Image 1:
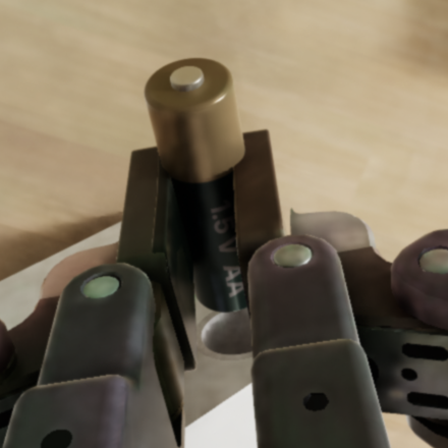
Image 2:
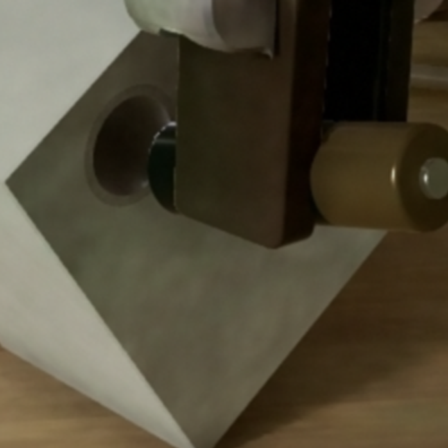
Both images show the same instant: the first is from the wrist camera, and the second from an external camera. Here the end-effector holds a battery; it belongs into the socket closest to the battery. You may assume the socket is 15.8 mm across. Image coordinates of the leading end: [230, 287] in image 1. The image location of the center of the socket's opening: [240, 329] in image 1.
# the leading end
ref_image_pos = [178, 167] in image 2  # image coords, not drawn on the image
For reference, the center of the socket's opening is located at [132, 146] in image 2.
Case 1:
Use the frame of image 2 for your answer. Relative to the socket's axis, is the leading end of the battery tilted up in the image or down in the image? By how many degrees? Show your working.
Leading end at [178, 167]
50 mm back along its center line: [437, 178]
If it were straight, that would be at [441, 284]
The difference has a component of 93.7 px up in the image
At about 7.76 px/mm, that's 93.7 / 7.76 = 12.1 mm
Its tail end leans asin(12.1 / 50) = 14° that way, so its leading end points down in the image
So: Down, 14°
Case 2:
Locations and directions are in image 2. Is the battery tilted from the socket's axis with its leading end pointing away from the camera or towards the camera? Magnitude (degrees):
Away, 9°
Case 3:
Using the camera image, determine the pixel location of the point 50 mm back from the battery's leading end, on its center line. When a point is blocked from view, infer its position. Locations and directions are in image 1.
[186, 76]
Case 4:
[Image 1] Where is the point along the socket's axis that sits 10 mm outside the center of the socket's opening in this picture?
[231, 286]
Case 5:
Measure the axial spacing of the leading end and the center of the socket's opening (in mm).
9.9 mm
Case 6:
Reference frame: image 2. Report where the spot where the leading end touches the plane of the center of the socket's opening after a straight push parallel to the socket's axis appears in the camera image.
[133, 147]
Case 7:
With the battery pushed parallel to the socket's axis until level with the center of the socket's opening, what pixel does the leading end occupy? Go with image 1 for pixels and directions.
[239, 329]
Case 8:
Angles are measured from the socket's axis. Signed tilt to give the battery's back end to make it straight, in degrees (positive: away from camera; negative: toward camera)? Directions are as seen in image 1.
+17°
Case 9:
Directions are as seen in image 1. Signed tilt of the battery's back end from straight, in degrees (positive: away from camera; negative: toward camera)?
-17°
